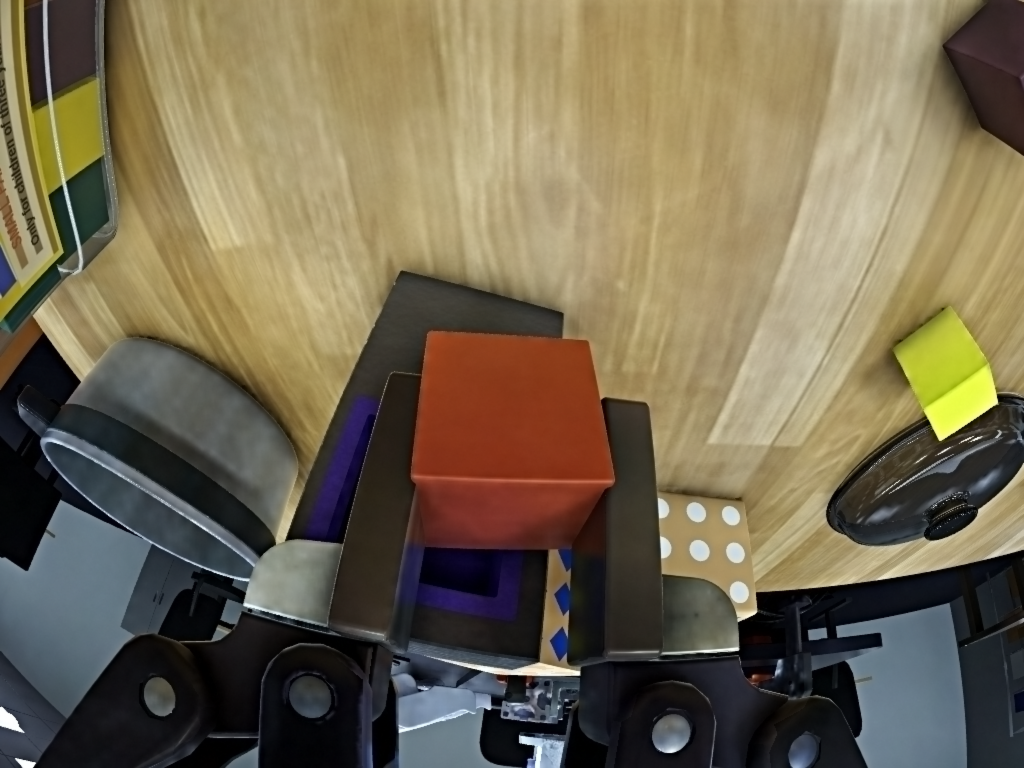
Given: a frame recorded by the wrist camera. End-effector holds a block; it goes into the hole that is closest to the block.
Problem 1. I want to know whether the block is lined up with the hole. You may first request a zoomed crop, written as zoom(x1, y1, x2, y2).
zoom(290, 210, 810, 730)
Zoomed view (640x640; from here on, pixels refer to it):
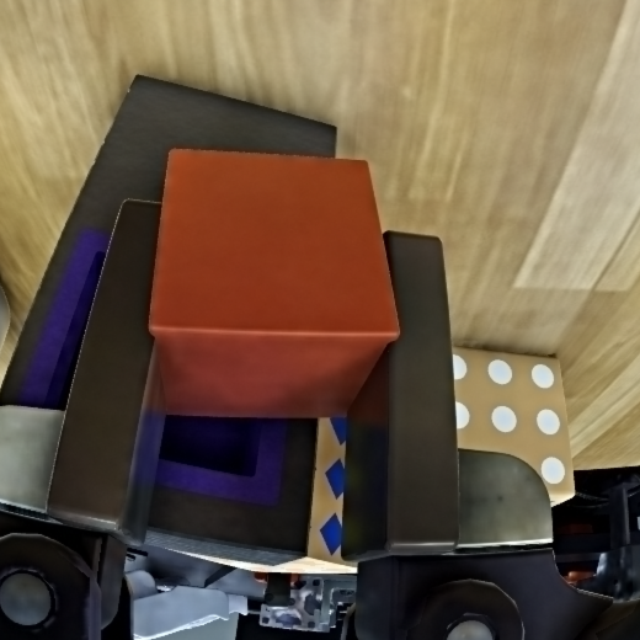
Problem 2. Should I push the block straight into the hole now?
Not yet. Tilt the block's back end 7.6 degrees right, pivoting on its leading end. Twist it 8.3 degrees clockwise, as seen from its back end. Move the block 10.8 mm left and 6.9 mm toward the camera. Then guide it straight in.
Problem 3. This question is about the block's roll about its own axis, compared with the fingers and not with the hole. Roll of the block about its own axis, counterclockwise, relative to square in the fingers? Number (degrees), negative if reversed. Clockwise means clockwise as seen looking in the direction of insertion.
5.7
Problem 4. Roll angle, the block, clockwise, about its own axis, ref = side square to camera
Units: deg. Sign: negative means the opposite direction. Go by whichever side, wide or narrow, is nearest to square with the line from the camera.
-10.2
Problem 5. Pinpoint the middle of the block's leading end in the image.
[254, 337]
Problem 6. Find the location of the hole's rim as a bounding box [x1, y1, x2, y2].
[36, 250, 278, 477]
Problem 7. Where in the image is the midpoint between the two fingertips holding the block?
[274, 268]
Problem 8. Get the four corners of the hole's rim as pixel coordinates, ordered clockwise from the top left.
[96, 250], [278, 295], [254, 477], [36, 425]
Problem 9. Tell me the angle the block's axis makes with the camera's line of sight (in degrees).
28.1 degrees
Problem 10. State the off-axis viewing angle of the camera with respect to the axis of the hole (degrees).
24.8 degrees
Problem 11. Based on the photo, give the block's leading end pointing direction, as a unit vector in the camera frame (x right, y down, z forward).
[-0.11, 0.64, 0.76]
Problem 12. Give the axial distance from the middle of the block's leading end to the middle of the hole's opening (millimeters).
2.4 mm
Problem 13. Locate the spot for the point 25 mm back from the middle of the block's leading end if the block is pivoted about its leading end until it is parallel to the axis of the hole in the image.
[303, 236]
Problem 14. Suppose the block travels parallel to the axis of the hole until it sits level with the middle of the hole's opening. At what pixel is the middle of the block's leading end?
[250, 344]
